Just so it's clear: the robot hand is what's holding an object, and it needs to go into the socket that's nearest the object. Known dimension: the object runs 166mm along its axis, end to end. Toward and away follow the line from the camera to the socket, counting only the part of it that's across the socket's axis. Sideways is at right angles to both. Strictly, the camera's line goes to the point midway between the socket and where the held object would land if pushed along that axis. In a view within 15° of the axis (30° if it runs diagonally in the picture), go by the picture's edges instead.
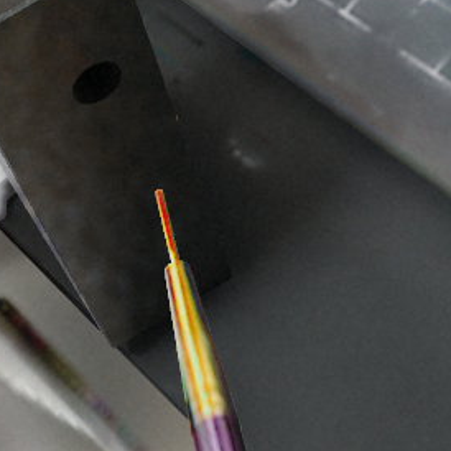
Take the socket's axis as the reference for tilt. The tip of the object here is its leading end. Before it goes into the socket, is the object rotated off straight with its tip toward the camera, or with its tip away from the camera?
It's rotated with its tip away from the camera.
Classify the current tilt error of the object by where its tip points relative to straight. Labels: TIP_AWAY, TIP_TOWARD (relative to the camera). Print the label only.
TIP_AWAY
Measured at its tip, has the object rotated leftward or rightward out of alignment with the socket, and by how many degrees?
Rightward, 15°
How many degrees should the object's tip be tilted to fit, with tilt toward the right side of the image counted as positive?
-15°
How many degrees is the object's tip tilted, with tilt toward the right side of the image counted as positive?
15°
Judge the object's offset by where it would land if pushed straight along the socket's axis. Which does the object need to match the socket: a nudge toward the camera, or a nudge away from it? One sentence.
It needs a nudge toward the camera.
